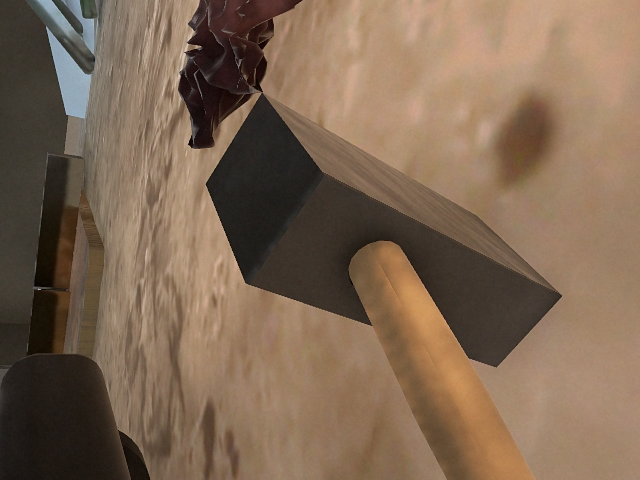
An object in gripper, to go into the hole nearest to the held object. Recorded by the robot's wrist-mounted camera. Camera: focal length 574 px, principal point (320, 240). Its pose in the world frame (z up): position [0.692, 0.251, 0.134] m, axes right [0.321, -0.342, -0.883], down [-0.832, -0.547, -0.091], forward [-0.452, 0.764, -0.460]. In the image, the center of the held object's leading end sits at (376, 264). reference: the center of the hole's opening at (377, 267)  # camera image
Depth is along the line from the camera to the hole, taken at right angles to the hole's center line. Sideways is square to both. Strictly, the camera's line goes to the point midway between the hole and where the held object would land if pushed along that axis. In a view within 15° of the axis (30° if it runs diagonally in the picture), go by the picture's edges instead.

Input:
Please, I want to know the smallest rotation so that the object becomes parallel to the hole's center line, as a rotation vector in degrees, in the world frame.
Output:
[5, 0, 3]

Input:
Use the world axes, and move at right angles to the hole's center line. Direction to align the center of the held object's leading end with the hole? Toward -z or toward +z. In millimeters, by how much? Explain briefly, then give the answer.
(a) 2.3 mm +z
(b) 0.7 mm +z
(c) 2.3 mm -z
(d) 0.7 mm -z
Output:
Move to the right ≈ -0.3 mm, along [0.77, 0.00, -0.64]
Move away from the viewer ≈ 3.3 mm, along [-0.64, 0.00, -0.77]
z: -0.3 × -0.64 + 3.3 × -0.77 = -2.3 mm
So: c

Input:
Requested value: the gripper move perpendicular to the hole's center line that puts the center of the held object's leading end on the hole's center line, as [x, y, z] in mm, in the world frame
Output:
[-2.3, 0.0, -2.3]

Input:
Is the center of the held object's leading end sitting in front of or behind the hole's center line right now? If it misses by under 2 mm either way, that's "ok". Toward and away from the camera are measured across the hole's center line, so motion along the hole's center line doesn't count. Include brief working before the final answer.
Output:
Leading end at (376, 264), hole at (377, 267)
Gap along the axis ≈ 2.4 mm
Pushed straight in, it lands at (371, 257)
Its miss has a component of 12.4 px toward the viewer
Scale that way ≈ 3.78 px/mm
Offset = 12.4 / 3.78 = 3.3 mm
So: in front

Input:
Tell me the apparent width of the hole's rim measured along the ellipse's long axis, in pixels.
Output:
63

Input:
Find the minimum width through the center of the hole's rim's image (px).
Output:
44

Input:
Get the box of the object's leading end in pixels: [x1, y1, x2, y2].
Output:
[348, 240, 404, 287]

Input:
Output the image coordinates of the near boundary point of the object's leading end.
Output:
(363, 246)

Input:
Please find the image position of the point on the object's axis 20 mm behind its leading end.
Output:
(418, 342)

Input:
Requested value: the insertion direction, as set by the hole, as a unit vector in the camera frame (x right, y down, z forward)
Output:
[-0.34, -0.55, 0.76]

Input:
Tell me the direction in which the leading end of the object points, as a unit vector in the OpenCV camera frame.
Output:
[-0.25, -0.58, 0.78]
